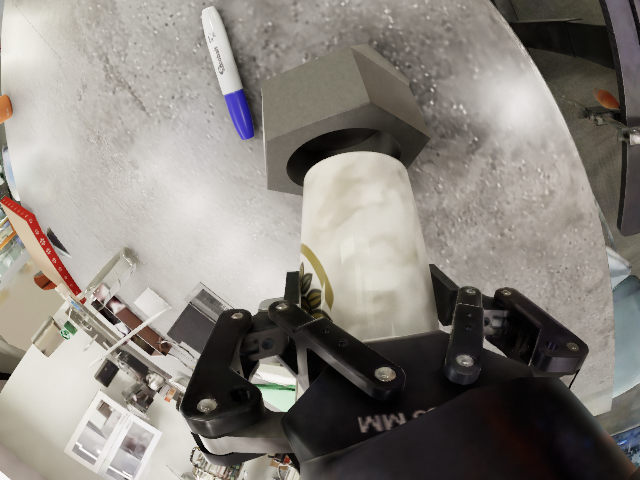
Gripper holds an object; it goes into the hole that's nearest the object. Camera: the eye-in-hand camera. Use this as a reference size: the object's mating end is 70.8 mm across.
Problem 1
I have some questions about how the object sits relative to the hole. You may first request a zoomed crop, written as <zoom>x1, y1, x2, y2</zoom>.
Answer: <zoom>140, 110, 470, 440</zoom>
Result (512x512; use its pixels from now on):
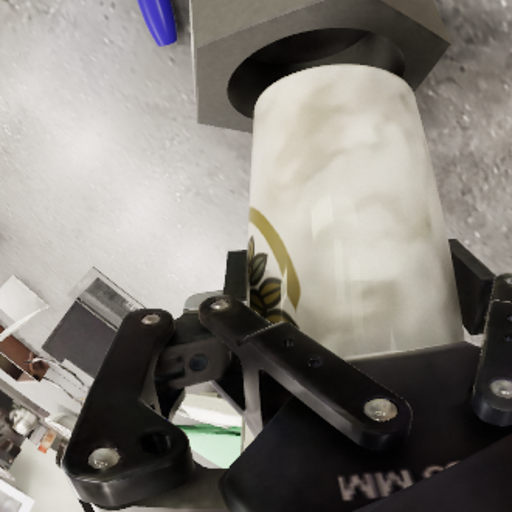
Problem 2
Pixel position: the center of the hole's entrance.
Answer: (317, 84)
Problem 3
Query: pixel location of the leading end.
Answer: (334, 103)
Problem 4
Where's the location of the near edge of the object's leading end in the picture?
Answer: (326, 62)
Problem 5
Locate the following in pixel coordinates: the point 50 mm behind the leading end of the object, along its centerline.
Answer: (345, 222)
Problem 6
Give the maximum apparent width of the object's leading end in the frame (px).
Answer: 155 px
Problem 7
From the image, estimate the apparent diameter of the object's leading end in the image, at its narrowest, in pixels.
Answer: 72 px
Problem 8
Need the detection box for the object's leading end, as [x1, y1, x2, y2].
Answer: [256, 61, 411, 134]
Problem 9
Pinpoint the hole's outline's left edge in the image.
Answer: (231, 104)
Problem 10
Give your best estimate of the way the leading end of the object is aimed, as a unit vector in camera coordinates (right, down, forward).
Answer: [-0.05, -0.96, 0.26]
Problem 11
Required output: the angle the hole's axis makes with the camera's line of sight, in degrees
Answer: 60°
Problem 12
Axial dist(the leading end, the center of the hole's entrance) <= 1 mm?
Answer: no
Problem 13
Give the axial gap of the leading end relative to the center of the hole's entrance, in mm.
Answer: 10.8 mm
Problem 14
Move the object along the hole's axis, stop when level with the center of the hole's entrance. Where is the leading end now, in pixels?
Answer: (329, 81)
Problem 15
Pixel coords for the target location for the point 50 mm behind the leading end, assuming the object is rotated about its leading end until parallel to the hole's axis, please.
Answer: (359, 220)
